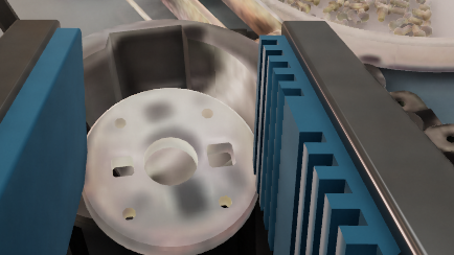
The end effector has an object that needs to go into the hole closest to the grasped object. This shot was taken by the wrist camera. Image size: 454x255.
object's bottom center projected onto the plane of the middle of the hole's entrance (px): (173, 193)
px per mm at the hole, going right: 5.8

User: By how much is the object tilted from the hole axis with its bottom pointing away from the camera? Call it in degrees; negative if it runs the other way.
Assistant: 13

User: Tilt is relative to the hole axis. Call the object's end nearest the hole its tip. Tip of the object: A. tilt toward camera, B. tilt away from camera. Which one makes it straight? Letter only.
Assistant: A

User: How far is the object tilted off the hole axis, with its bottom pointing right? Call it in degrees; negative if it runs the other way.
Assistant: -3
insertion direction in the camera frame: [0.09, 0.76, 0.64]
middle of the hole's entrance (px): (149, 103)

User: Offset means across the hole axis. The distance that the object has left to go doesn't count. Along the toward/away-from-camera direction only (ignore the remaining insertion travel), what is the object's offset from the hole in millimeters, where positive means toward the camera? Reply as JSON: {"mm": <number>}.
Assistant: {"mm": 20}

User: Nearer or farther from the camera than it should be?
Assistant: nearer
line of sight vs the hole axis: 47°
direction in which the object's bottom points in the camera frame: [0.00, 0.62, 0.79]
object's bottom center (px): (170, 170)
